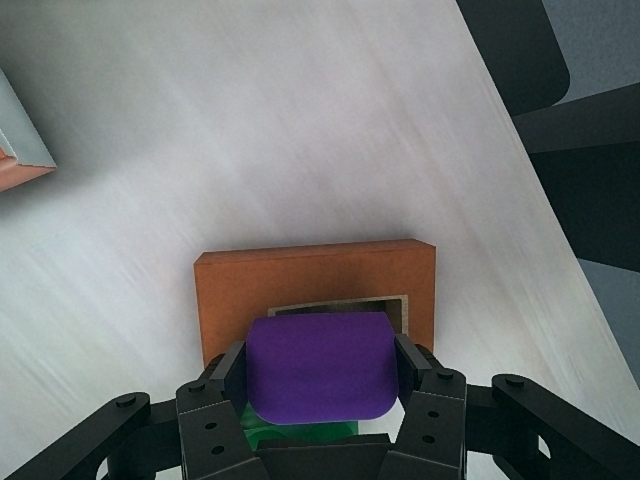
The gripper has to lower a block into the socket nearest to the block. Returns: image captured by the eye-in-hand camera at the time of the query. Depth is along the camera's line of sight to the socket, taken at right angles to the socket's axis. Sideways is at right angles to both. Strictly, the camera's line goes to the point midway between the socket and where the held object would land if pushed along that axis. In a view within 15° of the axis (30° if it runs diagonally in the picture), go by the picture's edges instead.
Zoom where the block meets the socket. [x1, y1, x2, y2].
[160, 200, 440, 480]
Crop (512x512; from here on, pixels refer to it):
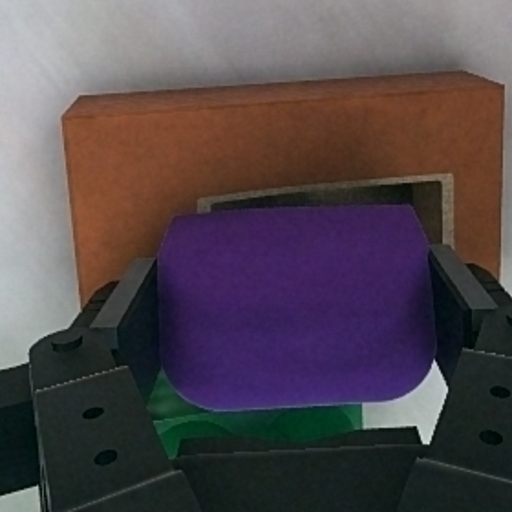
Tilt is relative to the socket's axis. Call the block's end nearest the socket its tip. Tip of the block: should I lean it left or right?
Left.
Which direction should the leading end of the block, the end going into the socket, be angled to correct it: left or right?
left
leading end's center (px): (294,259)
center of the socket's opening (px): (331,246)
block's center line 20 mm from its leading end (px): (296,305)
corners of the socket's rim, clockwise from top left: (209,200), (443,178), (442,288), (217,316)
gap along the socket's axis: 5.1 mm
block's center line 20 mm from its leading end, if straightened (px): (309,298)
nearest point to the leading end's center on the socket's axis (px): (336,254)
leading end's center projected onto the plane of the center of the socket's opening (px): (291,250)
